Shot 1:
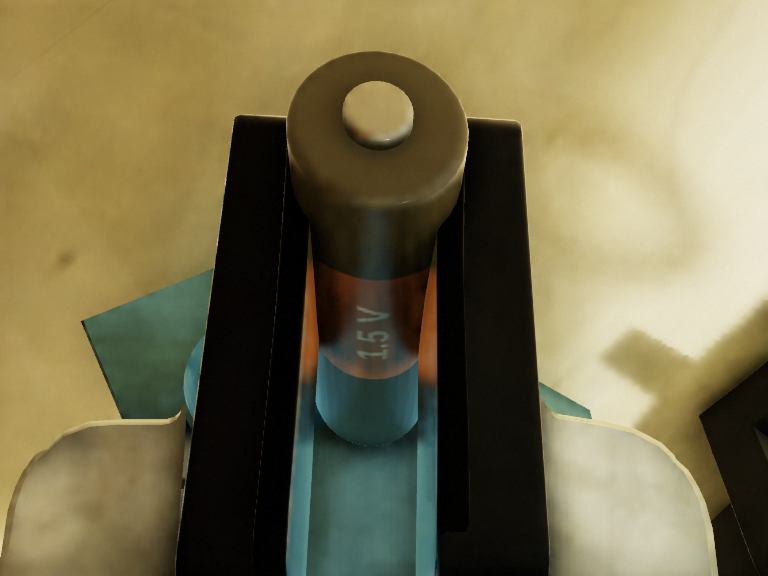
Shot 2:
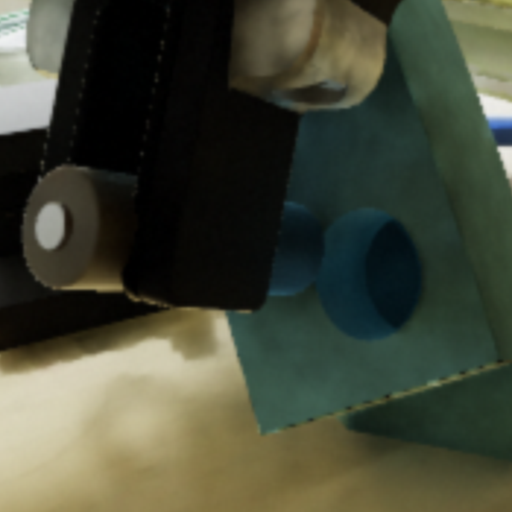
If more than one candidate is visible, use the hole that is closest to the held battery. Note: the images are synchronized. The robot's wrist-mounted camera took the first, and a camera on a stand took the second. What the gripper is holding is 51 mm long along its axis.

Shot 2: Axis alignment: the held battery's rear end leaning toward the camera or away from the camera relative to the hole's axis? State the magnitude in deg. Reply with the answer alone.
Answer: toward, 1°
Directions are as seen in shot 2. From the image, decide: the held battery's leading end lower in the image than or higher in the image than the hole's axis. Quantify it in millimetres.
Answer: higher, 3.9 mm
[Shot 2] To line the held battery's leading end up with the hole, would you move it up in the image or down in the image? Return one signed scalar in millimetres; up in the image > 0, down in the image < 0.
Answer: -3.9
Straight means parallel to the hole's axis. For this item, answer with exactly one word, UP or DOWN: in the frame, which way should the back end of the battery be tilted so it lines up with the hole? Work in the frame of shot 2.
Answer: DOWN
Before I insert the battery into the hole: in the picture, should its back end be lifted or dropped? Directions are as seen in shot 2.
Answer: Dropped
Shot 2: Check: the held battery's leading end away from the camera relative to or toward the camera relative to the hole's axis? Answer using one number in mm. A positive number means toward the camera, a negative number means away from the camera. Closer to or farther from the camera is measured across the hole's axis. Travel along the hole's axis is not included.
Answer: -12.8
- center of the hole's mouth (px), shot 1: (260, 379)
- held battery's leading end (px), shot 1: (369, 392)
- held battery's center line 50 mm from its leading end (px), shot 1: (394, 133)
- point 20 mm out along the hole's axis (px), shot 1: (246, 289)
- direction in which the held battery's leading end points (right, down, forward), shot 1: [-0.05, 0.47, 0.88]
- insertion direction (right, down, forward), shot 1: [-0.05, 0.55, 0.83]
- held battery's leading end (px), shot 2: (291, 249)
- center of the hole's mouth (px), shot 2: (366, 274)
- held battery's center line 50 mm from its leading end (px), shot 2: (48, 210)
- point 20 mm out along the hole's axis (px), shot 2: (290, 277)
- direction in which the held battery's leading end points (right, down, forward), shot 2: [0.61, -0.04, 0.79]
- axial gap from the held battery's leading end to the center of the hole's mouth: 0.5 mm
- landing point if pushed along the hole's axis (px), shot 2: (293, 249)
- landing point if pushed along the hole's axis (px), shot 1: (369, 394)
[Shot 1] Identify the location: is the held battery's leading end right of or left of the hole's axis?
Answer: right
